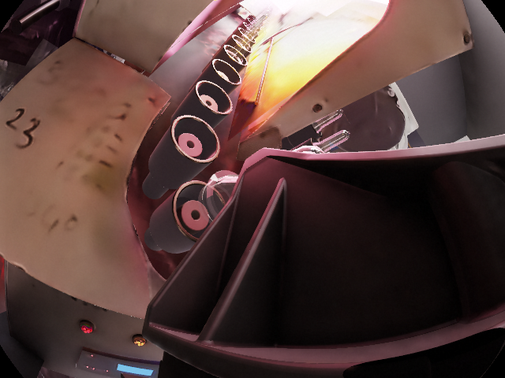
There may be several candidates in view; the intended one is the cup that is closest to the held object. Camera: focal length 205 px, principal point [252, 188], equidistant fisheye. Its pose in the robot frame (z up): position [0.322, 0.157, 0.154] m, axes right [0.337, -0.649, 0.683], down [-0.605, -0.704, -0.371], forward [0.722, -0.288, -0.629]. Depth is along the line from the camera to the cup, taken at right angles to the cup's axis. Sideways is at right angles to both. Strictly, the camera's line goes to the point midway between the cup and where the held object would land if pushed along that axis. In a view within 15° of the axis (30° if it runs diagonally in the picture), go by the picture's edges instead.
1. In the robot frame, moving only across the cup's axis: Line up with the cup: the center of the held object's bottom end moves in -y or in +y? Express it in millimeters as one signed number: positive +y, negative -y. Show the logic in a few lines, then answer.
Move down in the image ≈ -0.9 mm, along [-0.34, -0.94, 0.00]
Move away from the camera ≈ -5.1 mm, along [0.94, -0.34, 0.00]
y: -0.9 × -0.94 + -5.1 × -0.34 = 2.6 mm
So: 2.6

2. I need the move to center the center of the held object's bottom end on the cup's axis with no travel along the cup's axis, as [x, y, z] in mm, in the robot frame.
[-4.5, 2.6, 0.0]

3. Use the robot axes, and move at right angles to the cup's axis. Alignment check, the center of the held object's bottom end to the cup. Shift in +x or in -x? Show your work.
Move down in the image ≈ -0.9 mm, along [-0.34, -0.94, 0.00]
Move away from the camera ≈ -5.1 mm, along [0.94, -0.34, 0.00]
x: -0.9 × -0.34 + -5.1 × 0.94 = -4.5 mm
So: -x

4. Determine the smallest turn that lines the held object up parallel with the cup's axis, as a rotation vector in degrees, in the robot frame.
[-3, 3, 0]

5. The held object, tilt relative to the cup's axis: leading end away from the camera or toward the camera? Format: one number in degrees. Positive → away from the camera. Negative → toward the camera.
2

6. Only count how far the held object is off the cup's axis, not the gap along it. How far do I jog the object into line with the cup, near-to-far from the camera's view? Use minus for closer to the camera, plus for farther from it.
-5.1 mm

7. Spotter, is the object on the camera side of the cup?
No

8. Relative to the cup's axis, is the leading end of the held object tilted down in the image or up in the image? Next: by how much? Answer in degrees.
4 degrees up

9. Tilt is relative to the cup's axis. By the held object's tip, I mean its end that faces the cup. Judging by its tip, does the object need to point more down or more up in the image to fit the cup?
down
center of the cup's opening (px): [203, 210]
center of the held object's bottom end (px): [216, 204]
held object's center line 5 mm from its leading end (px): [222, 202]
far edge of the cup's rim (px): [221, 200]
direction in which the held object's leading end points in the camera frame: [-0.70, 0.30, 0.65]
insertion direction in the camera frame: [-0.68, 0.37, 0.63]
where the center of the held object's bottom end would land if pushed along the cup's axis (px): [209, 208]
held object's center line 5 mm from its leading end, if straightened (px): [222, 201]
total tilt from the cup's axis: 4 degrees
